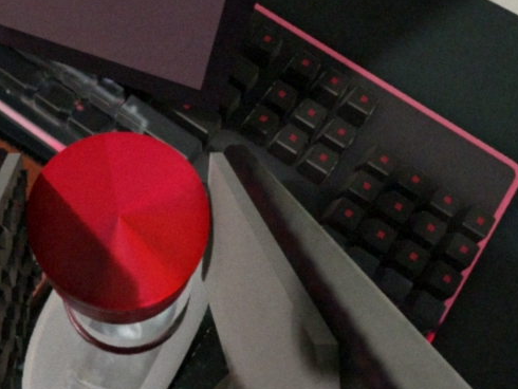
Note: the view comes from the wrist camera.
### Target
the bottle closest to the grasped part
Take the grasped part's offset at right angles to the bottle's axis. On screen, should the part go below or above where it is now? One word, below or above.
below
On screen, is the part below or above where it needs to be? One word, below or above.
above
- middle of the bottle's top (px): (127, 273)
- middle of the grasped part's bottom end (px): (119, 244)
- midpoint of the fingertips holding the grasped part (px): (118, 218)
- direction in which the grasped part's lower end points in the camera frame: [-0.03, 0.27, 0.96]
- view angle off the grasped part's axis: 15°
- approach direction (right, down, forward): [-0.03, 0.28, 0.96]
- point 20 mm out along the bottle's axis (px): (129, 247)
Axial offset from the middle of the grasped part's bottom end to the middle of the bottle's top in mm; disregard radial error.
Can't tell exactly when looking along the axis: about 0 to 10 mm. A look from the side would help.
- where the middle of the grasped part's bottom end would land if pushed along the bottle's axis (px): (119, 247)
